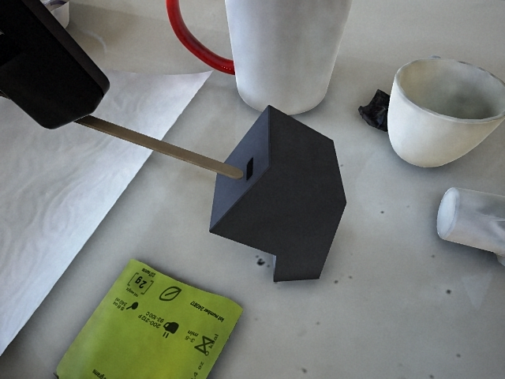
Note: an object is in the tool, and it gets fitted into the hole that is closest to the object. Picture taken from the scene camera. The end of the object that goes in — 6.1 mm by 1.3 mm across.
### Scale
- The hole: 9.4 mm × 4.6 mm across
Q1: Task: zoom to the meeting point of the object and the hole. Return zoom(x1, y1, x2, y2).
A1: zoom(160, 110, 290, 240)
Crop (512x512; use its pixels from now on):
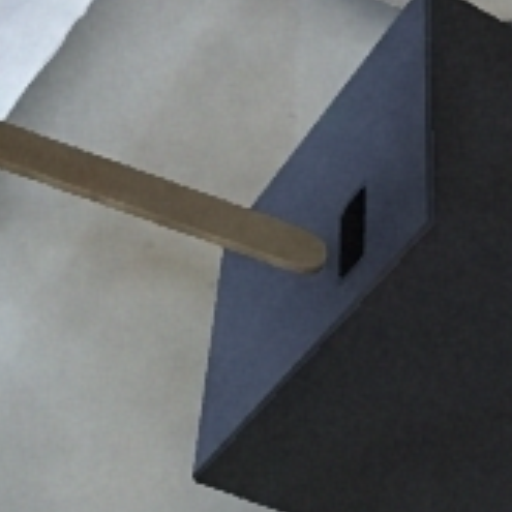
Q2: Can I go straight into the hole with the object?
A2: Not yet. Tilt the object's back end 4° toward the top of the picture and 9° nearer to the camera, pivoting on its leading end. Twist it 8° clockwise, as seen from its back end. Move the object 3.2 mm toward the top of the picture. Then push it straight in.
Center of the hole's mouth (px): [351, 233]
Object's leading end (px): [324, 258]
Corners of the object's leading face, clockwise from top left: [328, 237], [324, 271], [320, 280], [323, 246]
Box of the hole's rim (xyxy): [339, 188, 365, 277]
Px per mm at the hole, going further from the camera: 3.8
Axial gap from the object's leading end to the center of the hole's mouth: 1.2 mm
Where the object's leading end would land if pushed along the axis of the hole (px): [335, 263]
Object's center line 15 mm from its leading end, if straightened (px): [176, 193]
